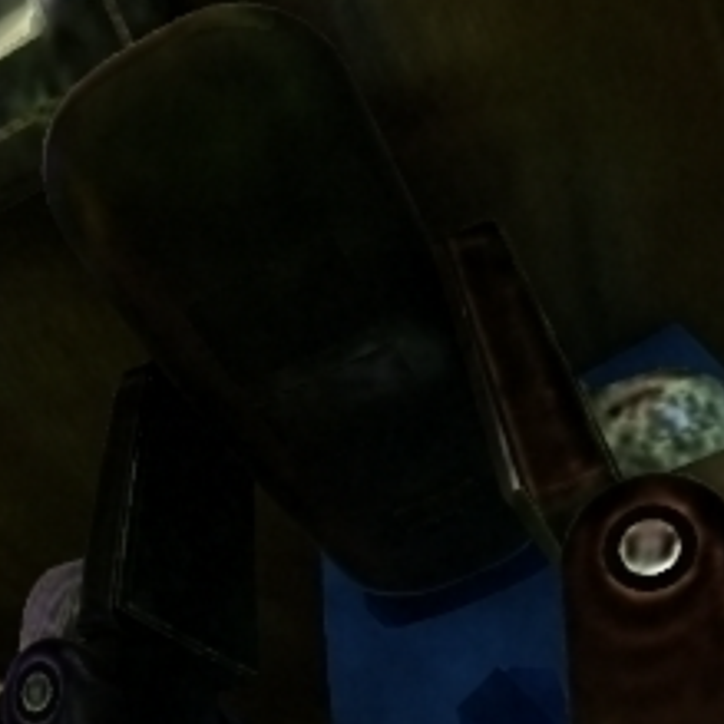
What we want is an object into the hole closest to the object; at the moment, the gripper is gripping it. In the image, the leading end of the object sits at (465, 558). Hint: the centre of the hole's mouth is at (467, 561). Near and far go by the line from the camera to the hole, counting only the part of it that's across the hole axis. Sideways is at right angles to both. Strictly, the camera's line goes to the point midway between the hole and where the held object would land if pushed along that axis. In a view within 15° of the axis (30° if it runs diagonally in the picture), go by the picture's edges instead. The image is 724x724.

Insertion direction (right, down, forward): [0.45, 0.81, 0.37]
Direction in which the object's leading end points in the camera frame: [0.40, 0.79, 0.46]
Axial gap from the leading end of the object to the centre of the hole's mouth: 0.0009 m
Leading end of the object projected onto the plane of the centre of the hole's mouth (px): (467, 560)
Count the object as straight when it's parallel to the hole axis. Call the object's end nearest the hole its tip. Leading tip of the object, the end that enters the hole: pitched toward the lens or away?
Away
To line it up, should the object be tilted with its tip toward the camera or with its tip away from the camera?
Tilt it 6° with its tip toward the camera.
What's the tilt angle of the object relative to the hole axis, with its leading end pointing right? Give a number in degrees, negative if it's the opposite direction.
-1
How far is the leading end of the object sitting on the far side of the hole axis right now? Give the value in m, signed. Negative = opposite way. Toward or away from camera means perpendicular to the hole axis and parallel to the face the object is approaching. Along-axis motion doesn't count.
0.0000
